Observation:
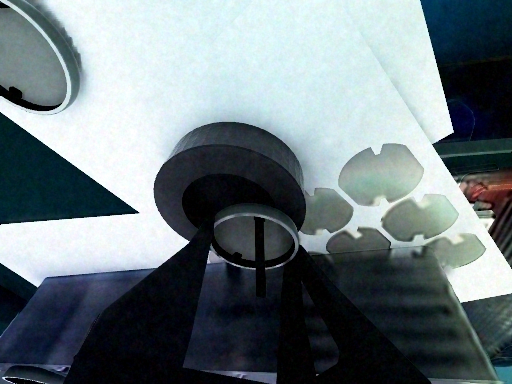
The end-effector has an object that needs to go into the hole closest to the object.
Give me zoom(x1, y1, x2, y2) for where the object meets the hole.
zoom(120, 134, 370, 384)
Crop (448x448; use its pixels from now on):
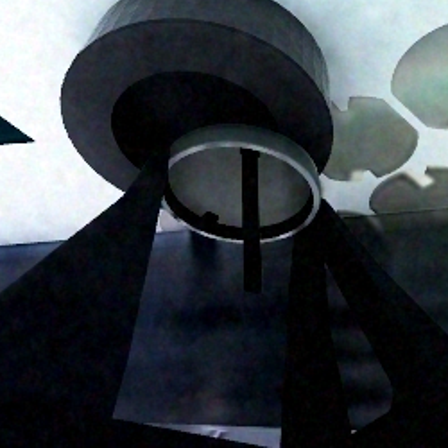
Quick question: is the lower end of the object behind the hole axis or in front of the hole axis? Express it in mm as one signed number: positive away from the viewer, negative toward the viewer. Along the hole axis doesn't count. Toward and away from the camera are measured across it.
9
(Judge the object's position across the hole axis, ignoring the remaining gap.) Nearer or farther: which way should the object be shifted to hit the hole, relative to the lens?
Nearer
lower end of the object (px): (240, 174)
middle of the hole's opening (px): (195, 138)
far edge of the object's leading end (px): (229, 216)
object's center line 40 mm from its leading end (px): (223, 305)
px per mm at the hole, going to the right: 3.4
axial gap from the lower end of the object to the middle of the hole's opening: 3 mm
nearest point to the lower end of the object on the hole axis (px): (193, 145)
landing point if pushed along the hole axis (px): (241, 167)
